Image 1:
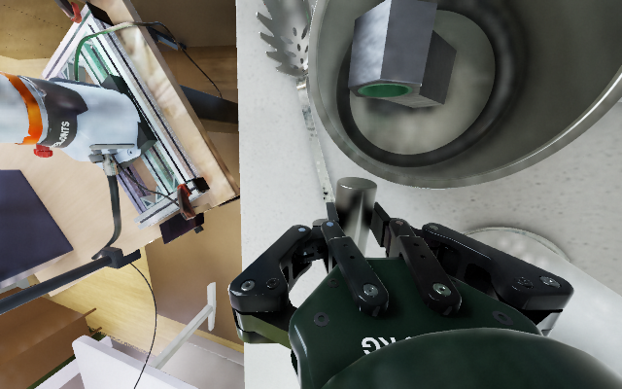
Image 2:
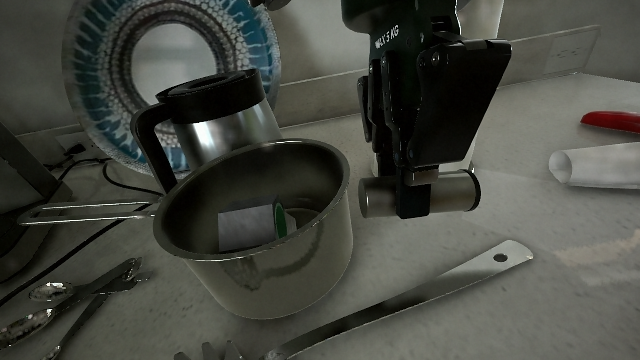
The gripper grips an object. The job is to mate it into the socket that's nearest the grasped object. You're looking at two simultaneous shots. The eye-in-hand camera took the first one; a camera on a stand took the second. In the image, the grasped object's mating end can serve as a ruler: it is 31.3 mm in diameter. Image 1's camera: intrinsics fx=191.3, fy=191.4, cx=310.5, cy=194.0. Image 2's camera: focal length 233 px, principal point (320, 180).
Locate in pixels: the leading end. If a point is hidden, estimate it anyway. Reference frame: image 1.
(356, 182)
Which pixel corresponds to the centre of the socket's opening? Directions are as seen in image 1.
(383, 91)
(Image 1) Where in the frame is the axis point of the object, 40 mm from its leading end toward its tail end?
(350, 226)
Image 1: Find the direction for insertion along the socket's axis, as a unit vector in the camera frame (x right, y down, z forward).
[0.07, -0.96, -0.26]
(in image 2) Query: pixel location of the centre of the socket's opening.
(281, 225)
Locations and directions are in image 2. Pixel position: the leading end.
(361, 198)
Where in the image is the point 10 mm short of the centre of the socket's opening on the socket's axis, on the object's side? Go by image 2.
(292, 223)
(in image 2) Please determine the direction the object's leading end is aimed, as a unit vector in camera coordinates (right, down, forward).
[-1.00, 0.08, -0.02]
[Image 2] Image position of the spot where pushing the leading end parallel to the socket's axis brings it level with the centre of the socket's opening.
(272, 213)
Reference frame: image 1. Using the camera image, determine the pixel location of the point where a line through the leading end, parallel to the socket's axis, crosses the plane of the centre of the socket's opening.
(370, 82)
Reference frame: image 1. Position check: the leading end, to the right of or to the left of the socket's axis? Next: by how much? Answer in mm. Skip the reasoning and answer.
left, 10.6 mm
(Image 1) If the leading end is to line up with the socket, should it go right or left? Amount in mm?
right, 10.6 mm
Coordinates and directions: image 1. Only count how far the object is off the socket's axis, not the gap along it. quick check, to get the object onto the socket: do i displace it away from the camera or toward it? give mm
away from the camera, 24.0 mm
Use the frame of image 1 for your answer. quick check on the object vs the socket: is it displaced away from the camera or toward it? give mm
toward the camera, 24.0 mm
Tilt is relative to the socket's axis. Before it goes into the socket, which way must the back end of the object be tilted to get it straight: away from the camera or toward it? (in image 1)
The back end must be tilted 6.7° toward the camera.
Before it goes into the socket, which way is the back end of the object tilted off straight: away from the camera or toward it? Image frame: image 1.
The back end is tilted 6.7° away from the camera.
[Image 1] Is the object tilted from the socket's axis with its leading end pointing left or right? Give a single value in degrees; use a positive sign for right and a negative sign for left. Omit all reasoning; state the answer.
0.4
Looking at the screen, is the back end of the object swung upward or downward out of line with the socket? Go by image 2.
downward
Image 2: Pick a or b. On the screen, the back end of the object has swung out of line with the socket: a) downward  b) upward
a
